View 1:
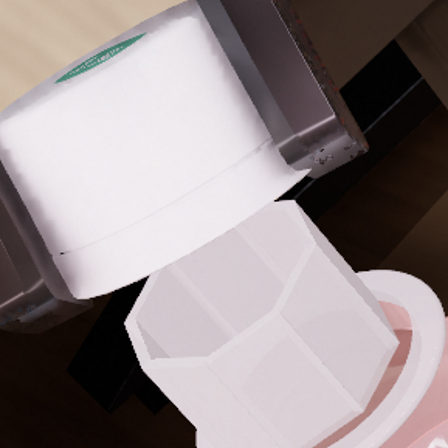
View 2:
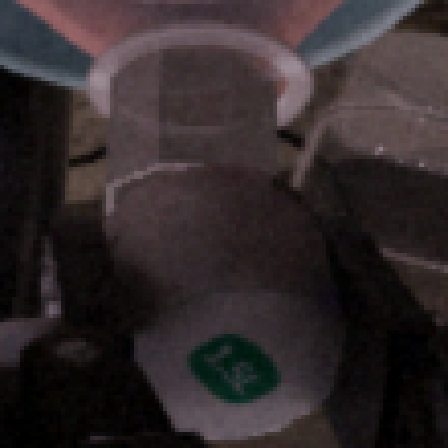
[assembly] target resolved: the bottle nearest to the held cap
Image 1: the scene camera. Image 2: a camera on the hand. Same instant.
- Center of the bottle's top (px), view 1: [218, 284]
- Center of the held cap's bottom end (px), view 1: [196, 227]
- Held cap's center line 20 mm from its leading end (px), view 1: [107, 72]
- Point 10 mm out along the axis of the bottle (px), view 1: [168, 227]
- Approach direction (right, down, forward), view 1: [0.62, 0.59, 0.51]
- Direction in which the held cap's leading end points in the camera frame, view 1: [0.52, 0.83, 0.19]
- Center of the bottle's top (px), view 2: [189, 204]
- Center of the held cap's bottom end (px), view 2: [205, 250]
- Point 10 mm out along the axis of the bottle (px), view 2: [188, 269]
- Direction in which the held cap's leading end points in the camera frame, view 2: [-0.04, -0.65, 0.75]
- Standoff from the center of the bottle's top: 7.4 mm
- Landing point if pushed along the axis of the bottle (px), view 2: [205, 203]
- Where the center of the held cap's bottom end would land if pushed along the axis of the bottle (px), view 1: [233, 269]

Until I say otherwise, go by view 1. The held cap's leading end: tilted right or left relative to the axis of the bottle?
Left

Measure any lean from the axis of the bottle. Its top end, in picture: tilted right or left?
right

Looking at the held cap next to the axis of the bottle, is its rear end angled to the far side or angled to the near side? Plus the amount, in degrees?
Far side, 21.9 degrees

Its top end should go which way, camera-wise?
Toward the camera.

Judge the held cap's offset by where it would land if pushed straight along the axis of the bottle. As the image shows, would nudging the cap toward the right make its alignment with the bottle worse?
Yes

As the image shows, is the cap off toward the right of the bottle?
Yes

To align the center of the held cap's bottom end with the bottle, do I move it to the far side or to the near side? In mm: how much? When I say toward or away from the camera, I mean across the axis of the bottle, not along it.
Near side, 0.3 mm

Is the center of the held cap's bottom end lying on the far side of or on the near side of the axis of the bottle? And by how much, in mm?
Far side, 0.3 mm

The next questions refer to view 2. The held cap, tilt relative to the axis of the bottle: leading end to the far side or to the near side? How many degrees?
Far side, 22.7 degrees
